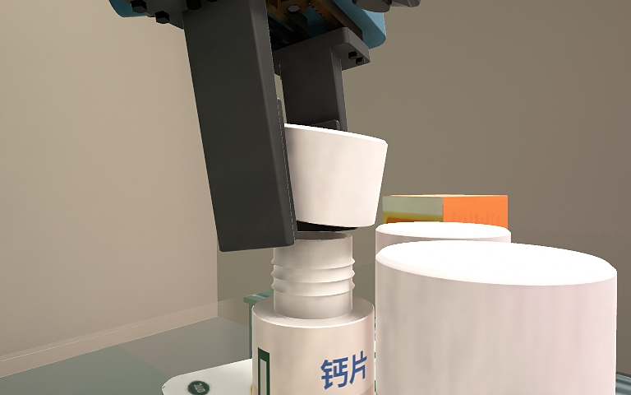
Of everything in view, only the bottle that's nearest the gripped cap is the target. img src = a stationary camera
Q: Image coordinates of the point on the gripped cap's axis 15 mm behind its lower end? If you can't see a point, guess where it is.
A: [320, 168]
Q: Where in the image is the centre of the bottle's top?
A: [312, 235]
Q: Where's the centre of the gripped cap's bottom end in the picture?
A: [313, 213]
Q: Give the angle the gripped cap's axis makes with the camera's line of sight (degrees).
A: 82
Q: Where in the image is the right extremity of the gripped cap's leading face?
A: [373, 222]
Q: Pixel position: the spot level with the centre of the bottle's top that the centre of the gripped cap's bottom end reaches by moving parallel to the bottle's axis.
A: [313, 235]
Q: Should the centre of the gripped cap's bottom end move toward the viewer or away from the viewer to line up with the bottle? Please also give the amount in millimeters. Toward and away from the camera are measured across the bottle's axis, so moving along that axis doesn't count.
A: Hard to tell from this view: somewhere between 10.0 mm toward and 3.0 mm away. A closer look or another angle would help.
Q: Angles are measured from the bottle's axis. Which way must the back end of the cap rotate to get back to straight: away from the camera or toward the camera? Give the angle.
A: Away from the camera, 5°
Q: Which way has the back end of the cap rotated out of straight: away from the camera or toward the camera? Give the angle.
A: Toward the camera, 5°
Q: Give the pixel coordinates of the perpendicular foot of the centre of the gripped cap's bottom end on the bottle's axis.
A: [312, 213]
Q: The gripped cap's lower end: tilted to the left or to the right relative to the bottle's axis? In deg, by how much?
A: 9 degrees left
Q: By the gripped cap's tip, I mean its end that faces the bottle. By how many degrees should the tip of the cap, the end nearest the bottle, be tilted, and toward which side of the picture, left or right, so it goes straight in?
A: 9° to the right
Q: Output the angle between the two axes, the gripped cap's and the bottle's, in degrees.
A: 10
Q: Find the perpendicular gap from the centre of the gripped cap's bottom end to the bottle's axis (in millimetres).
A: 0.5
